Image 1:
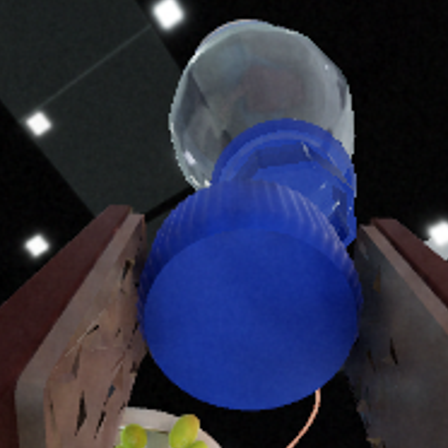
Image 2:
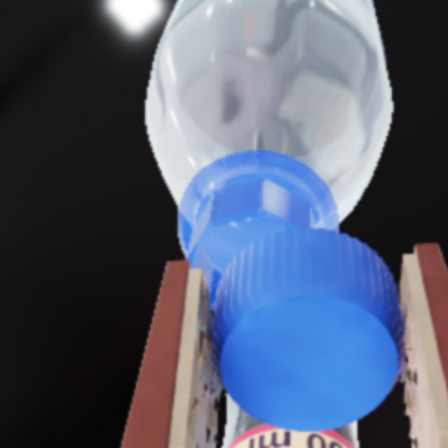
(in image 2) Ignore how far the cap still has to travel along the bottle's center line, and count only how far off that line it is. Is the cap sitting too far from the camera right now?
No
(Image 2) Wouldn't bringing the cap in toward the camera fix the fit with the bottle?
No
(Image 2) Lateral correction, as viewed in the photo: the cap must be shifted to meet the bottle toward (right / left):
Left
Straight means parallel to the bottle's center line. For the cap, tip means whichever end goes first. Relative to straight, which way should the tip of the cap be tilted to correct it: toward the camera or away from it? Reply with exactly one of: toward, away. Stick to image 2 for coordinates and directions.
away
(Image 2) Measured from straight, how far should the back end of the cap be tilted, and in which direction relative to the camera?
3°, toward the camera
